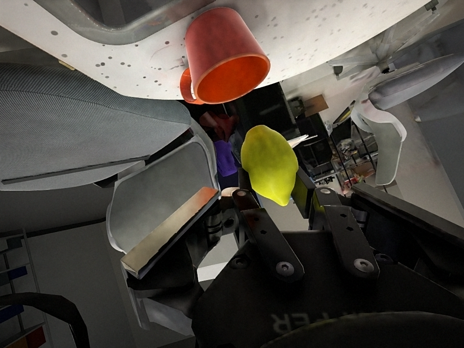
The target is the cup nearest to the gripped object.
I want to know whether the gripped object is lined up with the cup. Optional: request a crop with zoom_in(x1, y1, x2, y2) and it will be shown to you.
zoom_in(90, 20, 310, 240)
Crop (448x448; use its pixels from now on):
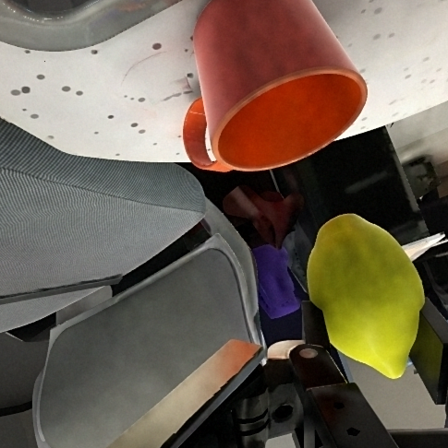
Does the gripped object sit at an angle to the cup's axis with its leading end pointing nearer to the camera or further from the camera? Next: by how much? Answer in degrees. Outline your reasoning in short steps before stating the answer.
If it were straight, the gripped object would be seen about 75° from end-on
It's seen about 79° from end-on
Its back end leans 79 - 75 = 4° further from the camera, so its leading end points nearer to the camera
Answer: Nearer, 4°
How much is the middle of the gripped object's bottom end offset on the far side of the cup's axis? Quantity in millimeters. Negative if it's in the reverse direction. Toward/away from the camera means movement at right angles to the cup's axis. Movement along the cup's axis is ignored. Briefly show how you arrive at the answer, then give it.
Leading end at x=336, y=217, cup at x=290, y=128
Gap along the axis ≈ 34.5 mm
Pushed straight in, it lands at x=302, y=132
Its miss has a component of 9.0 px further from the camera
Scale that way ≈ 1.29 px/mm
Offset = 9.0 / 1.29 = 7.0 mm
Answer: 7.0
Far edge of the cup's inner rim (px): x=302, y=156
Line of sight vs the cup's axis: 63°
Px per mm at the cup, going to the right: 2.9
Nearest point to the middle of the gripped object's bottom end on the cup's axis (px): x=325, y=216
